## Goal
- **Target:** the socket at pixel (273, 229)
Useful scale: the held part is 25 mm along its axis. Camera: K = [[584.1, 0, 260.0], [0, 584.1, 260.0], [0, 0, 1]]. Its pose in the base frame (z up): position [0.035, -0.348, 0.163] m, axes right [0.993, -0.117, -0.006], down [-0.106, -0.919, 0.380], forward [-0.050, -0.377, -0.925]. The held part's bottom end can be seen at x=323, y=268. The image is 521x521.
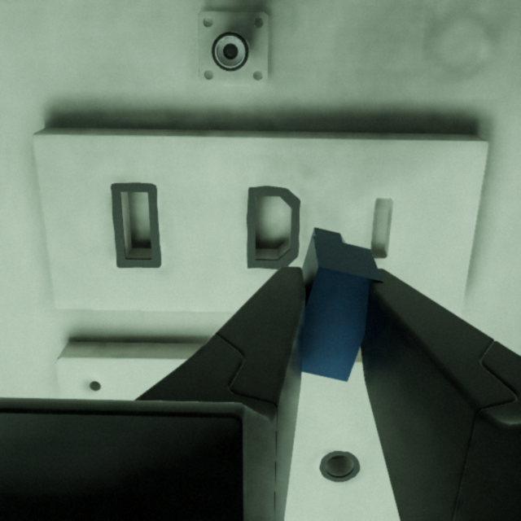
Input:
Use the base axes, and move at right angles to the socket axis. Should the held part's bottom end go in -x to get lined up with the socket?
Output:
Yes

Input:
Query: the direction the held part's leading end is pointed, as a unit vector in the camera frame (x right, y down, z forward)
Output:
[0.03, -0.39, 0.92]

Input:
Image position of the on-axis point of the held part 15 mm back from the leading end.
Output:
x=328, y=300

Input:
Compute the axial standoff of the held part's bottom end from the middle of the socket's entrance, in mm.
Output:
31.7

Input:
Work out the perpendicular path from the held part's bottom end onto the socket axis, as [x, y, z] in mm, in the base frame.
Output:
[-10.5, -0.8, 0.0]

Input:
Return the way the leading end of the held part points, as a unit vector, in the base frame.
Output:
[0.02, 0.01, -1.00]

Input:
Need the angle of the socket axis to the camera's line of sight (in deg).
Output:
19

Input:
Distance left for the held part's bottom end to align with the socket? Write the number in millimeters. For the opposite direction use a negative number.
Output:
10.5

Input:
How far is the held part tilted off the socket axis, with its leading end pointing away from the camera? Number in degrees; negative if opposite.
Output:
0

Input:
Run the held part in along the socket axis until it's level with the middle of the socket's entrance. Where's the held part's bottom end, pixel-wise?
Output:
x=312, y=222

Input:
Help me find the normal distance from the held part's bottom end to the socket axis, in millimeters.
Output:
10.5
